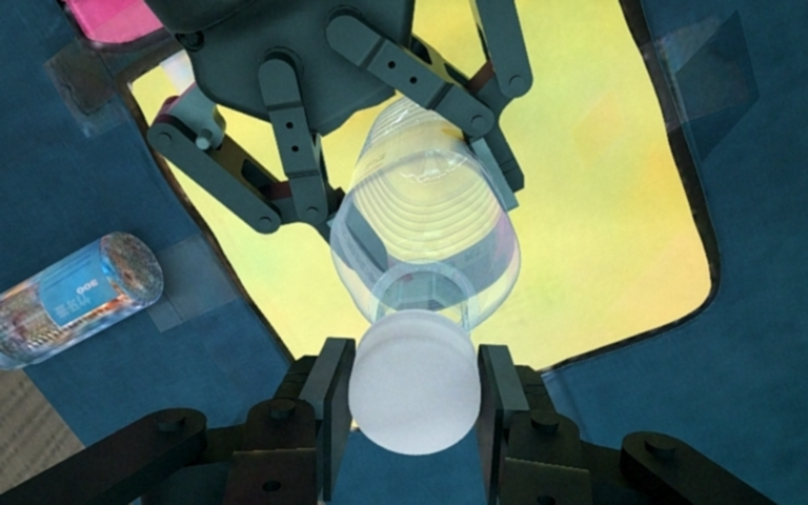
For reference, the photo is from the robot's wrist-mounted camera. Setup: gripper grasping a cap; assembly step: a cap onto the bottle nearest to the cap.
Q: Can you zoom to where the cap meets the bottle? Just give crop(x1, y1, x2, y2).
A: crop(330, 250, 540, 460)
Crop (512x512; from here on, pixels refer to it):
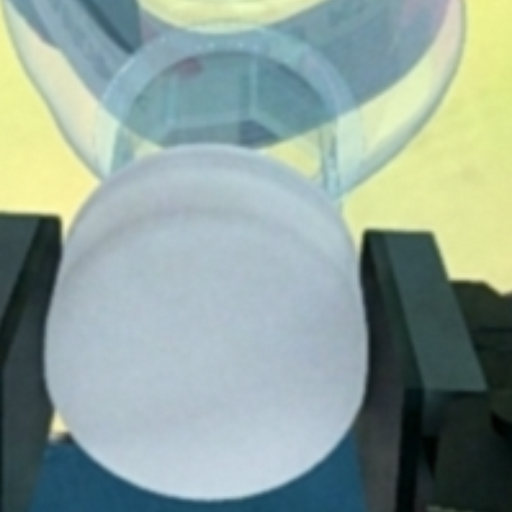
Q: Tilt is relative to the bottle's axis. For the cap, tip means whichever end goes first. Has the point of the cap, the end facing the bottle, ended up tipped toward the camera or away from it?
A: Away from it
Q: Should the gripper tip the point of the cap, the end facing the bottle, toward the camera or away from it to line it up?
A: Toward the camera
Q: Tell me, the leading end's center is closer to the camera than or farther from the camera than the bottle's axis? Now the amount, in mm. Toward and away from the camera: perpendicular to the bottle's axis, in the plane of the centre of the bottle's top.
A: Farther, 4.2 mm
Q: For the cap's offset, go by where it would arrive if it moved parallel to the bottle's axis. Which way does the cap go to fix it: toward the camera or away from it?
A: Toward the camera, 4.2 mm.
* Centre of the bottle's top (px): (227, 213)
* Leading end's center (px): (209, 280)
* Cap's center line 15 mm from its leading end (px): (205, 356)
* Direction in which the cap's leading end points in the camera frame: [0.04, -0.33, 0.94]
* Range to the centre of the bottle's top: 16.9 cm
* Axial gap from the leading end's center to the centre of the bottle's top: 6.9 mm
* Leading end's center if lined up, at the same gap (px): (225, 247)
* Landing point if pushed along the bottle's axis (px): (211, 245)
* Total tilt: 4°
